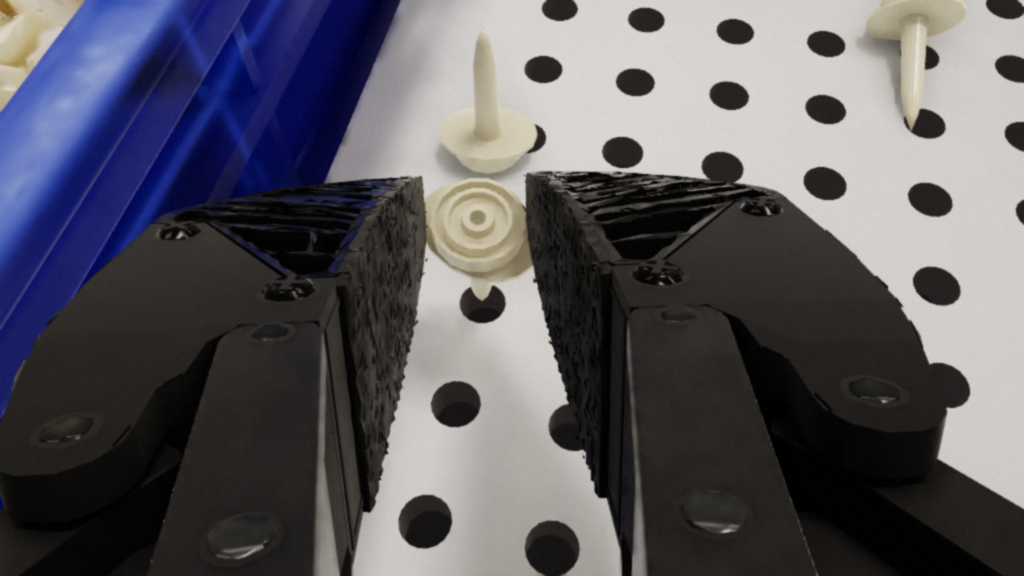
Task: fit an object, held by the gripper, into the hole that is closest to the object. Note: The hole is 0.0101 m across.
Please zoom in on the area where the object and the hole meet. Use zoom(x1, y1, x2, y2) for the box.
zoom(390, 210, 540, 360)
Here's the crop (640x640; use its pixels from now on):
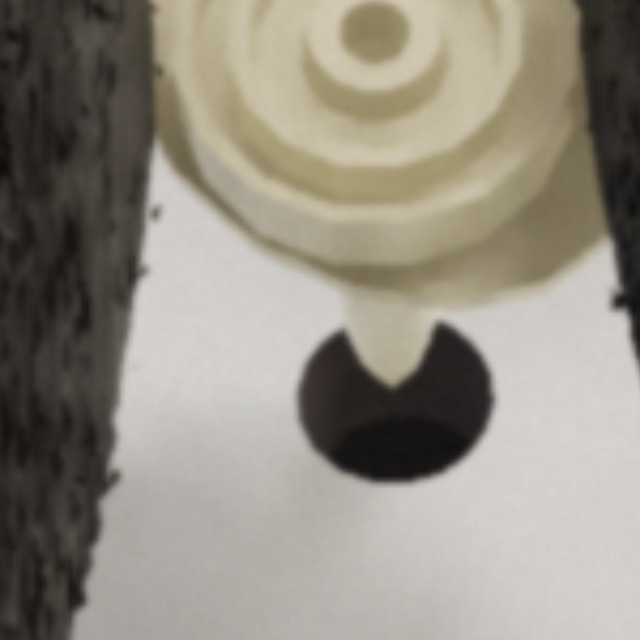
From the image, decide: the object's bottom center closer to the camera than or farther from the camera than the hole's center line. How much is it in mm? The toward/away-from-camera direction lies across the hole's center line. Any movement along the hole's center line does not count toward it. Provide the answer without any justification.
0.1 mm farther
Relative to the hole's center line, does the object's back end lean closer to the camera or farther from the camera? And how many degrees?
8° closer
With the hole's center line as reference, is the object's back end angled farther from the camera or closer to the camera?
Closer
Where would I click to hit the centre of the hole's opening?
[395, 396]
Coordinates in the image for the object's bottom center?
[393, 388]
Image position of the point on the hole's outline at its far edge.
[388, 312]
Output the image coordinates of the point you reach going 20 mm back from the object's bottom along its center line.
[384, 223]
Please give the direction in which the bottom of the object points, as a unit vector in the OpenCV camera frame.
[-0.01, 0.40, 0.92]
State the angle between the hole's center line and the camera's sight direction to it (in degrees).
30
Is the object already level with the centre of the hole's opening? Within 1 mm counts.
Yes
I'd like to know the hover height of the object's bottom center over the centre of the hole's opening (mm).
0.8
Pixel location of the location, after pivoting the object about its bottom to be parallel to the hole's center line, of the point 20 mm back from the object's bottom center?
[375, 173]
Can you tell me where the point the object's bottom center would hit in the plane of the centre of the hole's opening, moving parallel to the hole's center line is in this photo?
[394, 395]
